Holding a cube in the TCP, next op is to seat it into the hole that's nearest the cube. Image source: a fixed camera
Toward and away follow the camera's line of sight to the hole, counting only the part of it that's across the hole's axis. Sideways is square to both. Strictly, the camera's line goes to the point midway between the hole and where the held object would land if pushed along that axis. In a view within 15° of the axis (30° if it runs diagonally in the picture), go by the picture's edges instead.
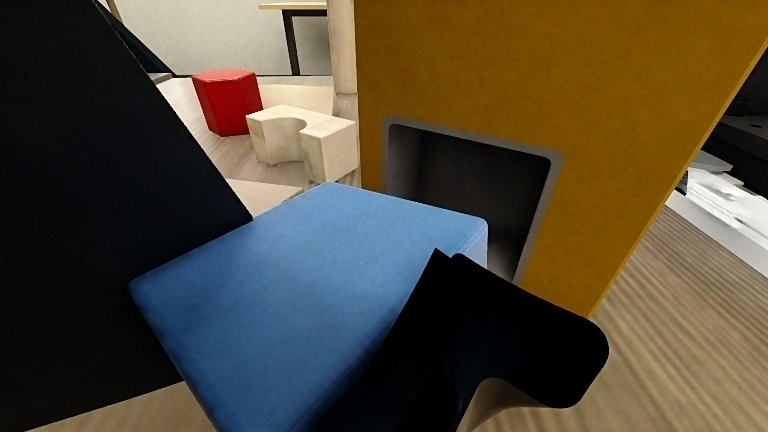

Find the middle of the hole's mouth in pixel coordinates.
(451, 205)
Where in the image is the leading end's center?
(402, 271)
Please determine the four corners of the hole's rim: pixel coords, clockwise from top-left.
(387, 121), (557, 159), (510, 284), (386, 234)
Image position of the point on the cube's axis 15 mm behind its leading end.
(333, 332)
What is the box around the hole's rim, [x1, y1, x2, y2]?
[386, 121, 557, 284]
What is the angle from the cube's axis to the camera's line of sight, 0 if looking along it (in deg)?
55
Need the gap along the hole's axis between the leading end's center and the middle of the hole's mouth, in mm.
28
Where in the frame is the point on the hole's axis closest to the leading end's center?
(390, 281)
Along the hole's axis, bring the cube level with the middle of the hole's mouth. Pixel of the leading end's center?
(462, 195)
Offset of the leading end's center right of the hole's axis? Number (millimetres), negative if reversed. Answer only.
0
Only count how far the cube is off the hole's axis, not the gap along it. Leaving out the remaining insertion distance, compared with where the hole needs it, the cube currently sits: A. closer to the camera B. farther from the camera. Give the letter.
A
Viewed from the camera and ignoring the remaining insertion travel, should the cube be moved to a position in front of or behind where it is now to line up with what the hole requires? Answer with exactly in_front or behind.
behind
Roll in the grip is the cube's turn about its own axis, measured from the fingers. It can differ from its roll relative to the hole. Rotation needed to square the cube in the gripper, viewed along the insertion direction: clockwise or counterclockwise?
Clockwise
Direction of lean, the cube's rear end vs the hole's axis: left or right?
left
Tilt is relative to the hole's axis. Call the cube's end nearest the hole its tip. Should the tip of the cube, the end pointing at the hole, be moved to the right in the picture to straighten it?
No
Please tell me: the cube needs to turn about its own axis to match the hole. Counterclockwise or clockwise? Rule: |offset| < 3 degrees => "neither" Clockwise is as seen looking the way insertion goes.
clockwise
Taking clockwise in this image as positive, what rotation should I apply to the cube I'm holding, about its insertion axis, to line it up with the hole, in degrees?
+11°
